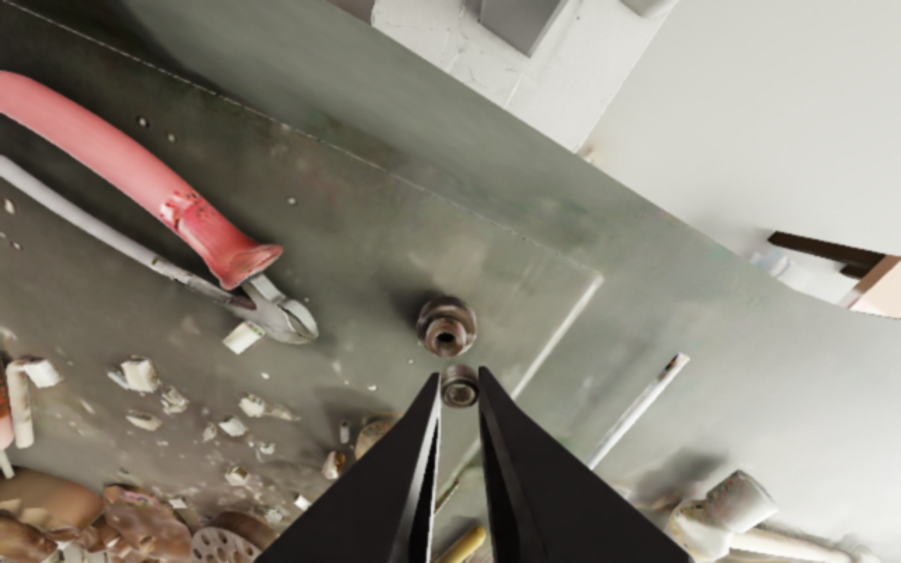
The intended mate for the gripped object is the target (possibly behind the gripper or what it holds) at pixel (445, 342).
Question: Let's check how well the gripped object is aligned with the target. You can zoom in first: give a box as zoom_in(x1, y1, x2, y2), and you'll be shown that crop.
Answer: zoom_in(390, 280, 540, 430)
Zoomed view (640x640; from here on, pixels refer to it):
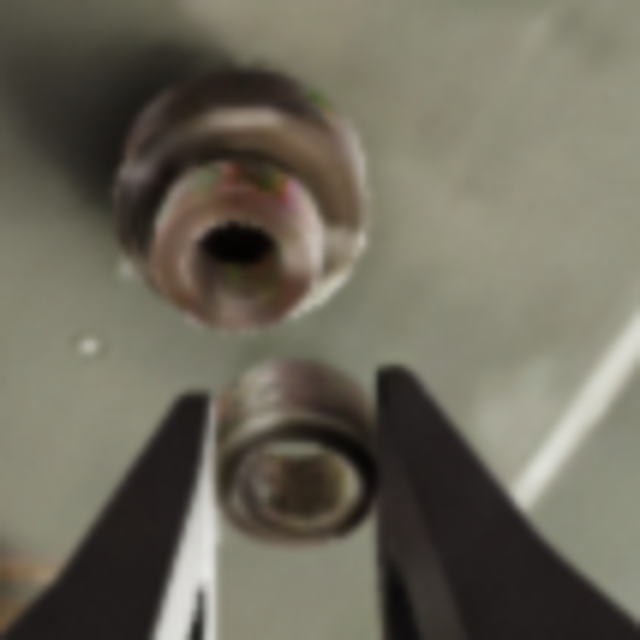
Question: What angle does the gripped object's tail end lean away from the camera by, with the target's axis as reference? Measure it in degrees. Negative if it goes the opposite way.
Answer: +1
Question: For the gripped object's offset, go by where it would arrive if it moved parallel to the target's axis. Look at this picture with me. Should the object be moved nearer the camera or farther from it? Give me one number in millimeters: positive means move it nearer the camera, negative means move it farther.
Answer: +2.6 mm
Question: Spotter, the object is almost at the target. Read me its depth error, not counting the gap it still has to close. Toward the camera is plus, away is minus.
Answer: -2.6 mm
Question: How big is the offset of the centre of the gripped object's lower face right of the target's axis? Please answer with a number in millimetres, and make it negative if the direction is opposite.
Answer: +6.5
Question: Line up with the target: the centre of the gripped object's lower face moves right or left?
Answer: left
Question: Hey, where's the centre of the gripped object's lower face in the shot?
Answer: (294, 418)
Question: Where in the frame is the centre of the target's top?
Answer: (236, 266)
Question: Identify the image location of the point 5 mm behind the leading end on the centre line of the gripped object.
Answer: (294, 457)
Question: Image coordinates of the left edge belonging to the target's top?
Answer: (150, 263)
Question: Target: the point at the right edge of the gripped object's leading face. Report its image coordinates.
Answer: (377, 420)
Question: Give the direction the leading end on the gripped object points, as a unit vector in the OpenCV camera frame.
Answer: [0.02, -0.41, 0.91]
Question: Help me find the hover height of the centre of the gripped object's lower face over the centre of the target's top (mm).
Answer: 20.6
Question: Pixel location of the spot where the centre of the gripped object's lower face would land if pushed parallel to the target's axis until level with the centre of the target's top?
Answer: (293, 288)
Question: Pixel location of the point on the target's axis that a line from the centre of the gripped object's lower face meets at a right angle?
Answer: (227, 393)
